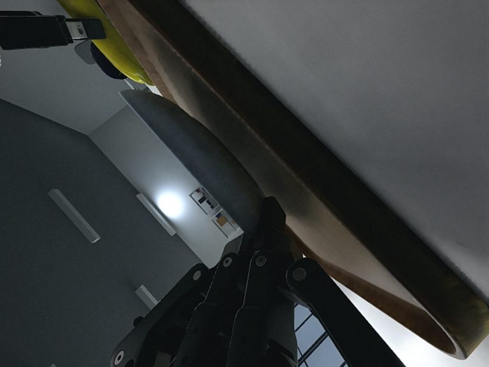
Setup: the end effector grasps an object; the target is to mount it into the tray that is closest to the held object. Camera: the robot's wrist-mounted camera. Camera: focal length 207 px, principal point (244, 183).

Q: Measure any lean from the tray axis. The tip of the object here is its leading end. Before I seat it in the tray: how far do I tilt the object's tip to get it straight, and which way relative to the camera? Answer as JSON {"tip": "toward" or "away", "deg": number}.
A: {"tip": "toward", "deg": 2}

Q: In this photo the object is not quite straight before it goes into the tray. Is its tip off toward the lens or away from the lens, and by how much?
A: Away from the lens, 2°
